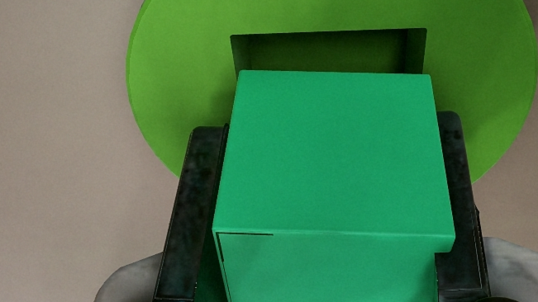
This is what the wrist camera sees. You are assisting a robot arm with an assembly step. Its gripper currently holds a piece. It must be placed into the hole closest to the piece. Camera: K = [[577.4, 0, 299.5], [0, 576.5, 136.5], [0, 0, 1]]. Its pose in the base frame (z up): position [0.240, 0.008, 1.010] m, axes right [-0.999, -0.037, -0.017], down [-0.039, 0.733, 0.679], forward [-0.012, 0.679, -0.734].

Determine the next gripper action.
Swing the piece's back end 5 degrees towards the camera, pivoting on its leading end. Roll it 3 degrees counterclockwise, as seen from its back end. Shift the piece 0.50 cm towards the camera. Then guide it straight in.
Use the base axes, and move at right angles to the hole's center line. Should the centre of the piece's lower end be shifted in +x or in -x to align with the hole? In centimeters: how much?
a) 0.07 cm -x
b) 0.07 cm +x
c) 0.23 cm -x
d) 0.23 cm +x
b
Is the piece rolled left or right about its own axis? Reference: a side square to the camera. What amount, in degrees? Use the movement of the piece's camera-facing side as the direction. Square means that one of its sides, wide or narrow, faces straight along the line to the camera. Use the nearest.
right, 1 degree
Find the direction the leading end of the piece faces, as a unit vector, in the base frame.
[-0.03, -0.09, -1.00]
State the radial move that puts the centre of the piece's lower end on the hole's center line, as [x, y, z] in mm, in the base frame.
[0.7, -4.9, 0.0]
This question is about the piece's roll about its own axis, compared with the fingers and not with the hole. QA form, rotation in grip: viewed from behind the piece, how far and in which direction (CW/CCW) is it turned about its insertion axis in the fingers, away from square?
9° CW
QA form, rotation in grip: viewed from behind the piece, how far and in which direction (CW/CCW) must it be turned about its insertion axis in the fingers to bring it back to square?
9° CCW
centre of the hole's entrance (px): [329, 107]
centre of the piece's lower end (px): [331, 135]
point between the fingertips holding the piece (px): [335, 151]
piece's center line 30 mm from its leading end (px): [329, 263]
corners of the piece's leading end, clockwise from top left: [239, 68], [430, 73], [406, 189], [252, 184]
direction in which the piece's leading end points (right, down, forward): [0.05, -0.74, 0.67]
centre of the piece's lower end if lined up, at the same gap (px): [329, 116]
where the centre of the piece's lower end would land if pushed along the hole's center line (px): [331, 125]
